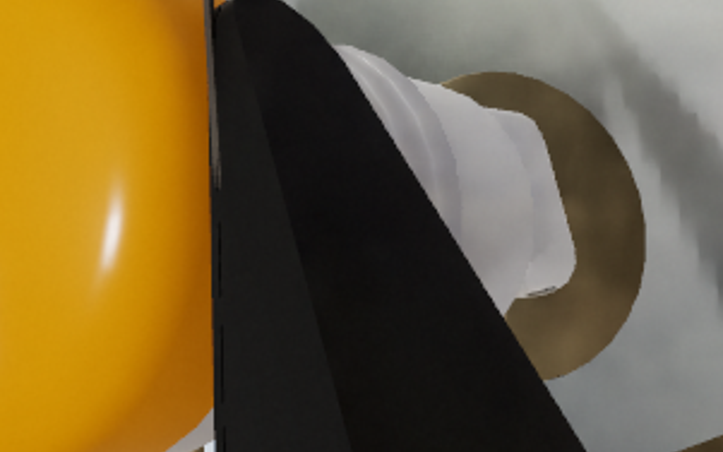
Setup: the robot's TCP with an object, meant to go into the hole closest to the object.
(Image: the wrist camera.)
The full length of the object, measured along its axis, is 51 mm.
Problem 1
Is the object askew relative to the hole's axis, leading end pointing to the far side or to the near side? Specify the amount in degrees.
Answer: 2° to the near side
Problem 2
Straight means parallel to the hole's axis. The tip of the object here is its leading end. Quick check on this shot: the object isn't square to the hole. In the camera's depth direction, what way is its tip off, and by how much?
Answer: Toward the camera, 2°
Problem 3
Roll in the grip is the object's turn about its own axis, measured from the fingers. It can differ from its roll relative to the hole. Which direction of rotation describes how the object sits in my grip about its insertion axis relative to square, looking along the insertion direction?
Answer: Clockwise
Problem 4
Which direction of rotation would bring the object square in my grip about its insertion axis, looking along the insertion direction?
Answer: Counterclockwise
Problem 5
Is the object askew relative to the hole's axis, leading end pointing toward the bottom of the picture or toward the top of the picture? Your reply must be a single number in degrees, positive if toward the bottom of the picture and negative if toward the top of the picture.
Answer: +8
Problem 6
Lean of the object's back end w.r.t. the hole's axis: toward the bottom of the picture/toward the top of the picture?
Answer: up
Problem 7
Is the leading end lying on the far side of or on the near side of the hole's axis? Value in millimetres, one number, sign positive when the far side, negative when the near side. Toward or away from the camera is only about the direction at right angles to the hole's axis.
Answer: +0.2
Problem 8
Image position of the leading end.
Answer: (483, 222)
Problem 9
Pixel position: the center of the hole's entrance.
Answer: (498, 225)
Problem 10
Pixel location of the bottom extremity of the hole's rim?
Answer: (538, 383)
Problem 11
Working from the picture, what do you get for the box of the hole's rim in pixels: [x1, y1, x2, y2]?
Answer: [367, 71, 646, 384]
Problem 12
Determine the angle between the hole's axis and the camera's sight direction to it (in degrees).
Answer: 27
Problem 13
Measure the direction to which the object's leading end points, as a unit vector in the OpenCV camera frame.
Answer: [0.65, 0.19, 0.74]
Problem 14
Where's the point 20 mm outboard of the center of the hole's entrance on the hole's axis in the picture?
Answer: (349, 258)
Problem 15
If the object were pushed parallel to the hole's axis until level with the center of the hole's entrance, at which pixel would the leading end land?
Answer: (494, 220)
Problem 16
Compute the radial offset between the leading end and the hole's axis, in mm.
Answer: 0.5
